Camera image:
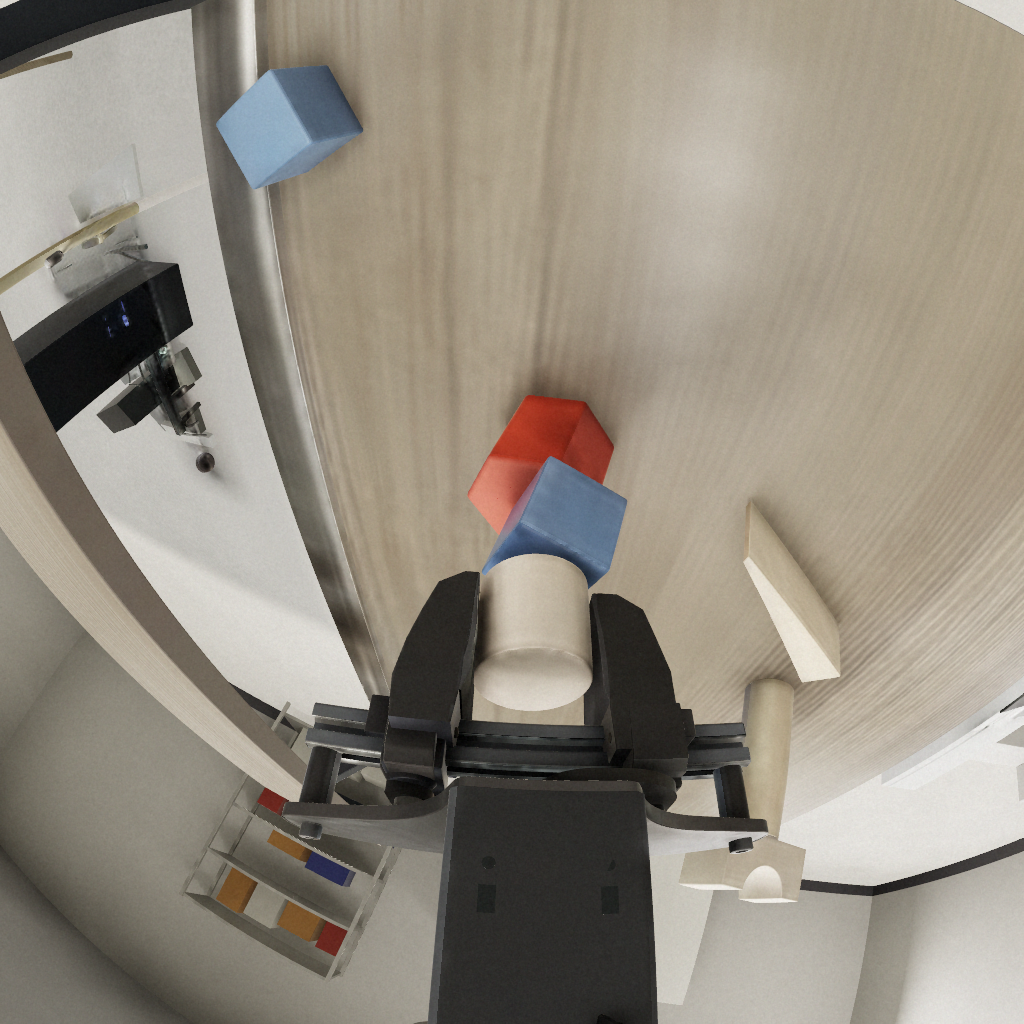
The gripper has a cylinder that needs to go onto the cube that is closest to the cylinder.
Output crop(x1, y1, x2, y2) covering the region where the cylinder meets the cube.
crop(430, 480, 680, 730)
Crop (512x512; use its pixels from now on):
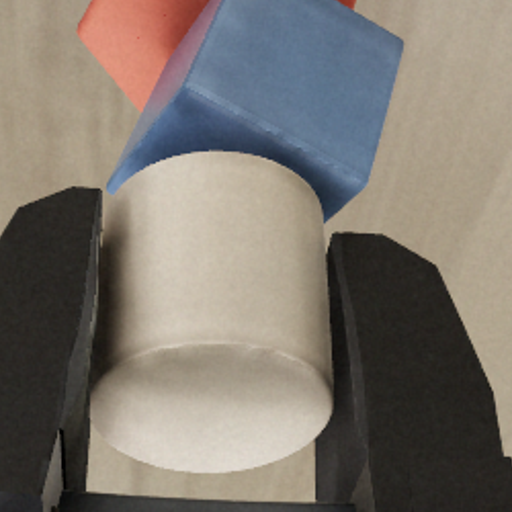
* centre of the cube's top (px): (226,191)
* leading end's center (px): (213,227)
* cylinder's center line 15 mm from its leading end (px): (213,317)
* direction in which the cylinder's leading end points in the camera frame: [0.03, -0.65, 0.76]
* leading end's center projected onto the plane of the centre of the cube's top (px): (228,190)
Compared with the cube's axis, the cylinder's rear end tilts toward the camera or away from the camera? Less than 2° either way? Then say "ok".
toward
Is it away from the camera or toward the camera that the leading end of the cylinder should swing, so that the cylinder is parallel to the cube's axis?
toward
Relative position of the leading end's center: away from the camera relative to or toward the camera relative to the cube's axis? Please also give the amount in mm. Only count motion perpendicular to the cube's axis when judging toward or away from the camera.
toward, 0.3 mm
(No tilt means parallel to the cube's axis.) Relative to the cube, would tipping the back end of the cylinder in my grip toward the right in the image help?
No
